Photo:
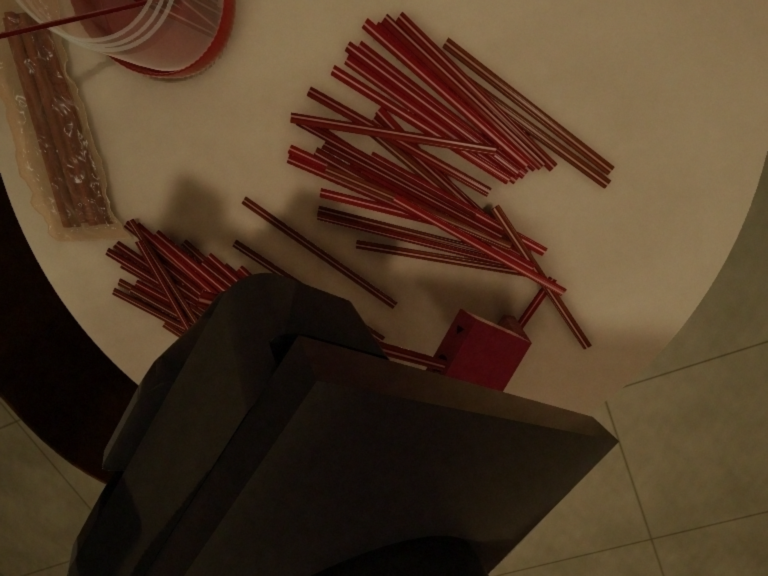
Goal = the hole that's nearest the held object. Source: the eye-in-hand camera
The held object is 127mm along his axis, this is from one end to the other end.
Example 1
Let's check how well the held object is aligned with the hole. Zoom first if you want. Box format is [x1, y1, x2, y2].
[400, 320, 500, 420]
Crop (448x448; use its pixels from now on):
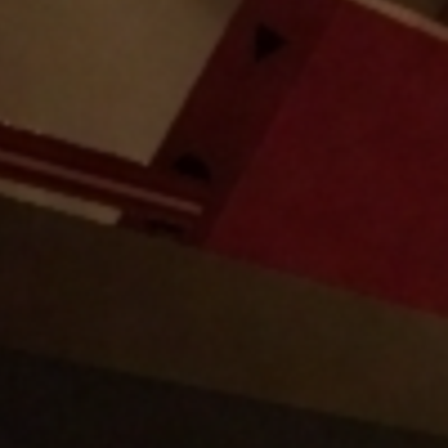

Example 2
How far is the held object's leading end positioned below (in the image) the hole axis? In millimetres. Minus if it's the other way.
0.3

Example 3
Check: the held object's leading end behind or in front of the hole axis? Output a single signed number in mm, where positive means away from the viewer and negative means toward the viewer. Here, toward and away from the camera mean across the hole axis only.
-5.1

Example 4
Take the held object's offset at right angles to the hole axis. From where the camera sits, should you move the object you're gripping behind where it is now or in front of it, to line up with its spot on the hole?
Behind
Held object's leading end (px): (199, 205)
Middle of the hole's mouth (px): (178, 196)
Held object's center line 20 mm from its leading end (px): (84, 173)
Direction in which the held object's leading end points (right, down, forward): [0.74, 0.30, 0.61]
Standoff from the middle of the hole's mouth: 1.9 mm
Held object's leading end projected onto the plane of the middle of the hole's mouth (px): (209, 208)
